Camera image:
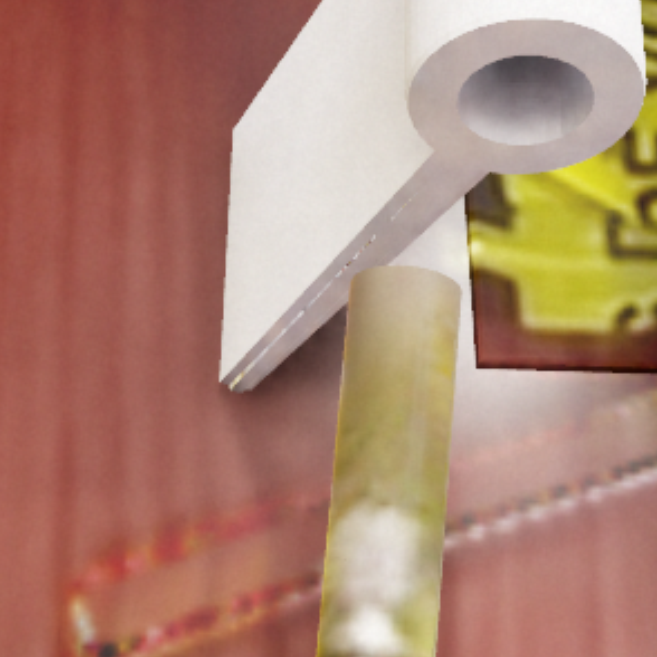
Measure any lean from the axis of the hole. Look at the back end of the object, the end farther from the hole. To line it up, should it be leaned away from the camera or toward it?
Toward it
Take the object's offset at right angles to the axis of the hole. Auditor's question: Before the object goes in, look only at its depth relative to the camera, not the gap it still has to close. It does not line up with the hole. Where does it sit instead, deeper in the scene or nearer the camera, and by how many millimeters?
Nearer the camera, 1.2 mm
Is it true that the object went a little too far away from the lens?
No
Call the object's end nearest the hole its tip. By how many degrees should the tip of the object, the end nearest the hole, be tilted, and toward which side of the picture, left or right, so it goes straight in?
5° to the left
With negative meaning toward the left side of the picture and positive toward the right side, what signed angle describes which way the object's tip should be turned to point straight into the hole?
-5°
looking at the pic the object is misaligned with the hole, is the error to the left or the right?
to the left
